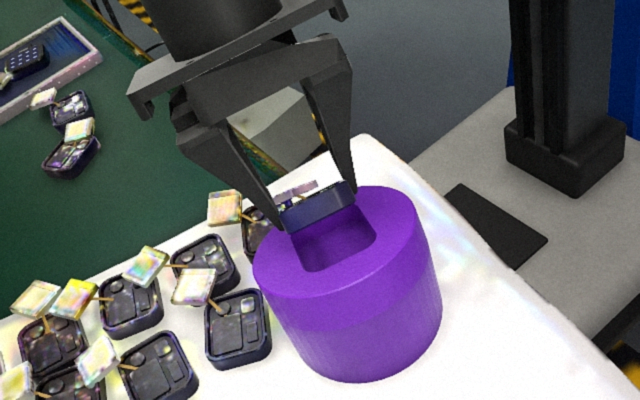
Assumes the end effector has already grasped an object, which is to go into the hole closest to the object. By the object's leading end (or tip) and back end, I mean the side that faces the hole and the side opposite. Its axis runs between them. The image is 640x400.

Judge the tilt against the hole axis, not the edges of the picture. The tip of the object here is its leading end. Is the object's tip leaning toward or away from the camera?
It's leaning toward the camera.
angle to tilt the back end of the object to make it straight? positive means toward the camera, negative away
+26°
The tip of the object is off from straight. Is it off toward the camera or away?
toward
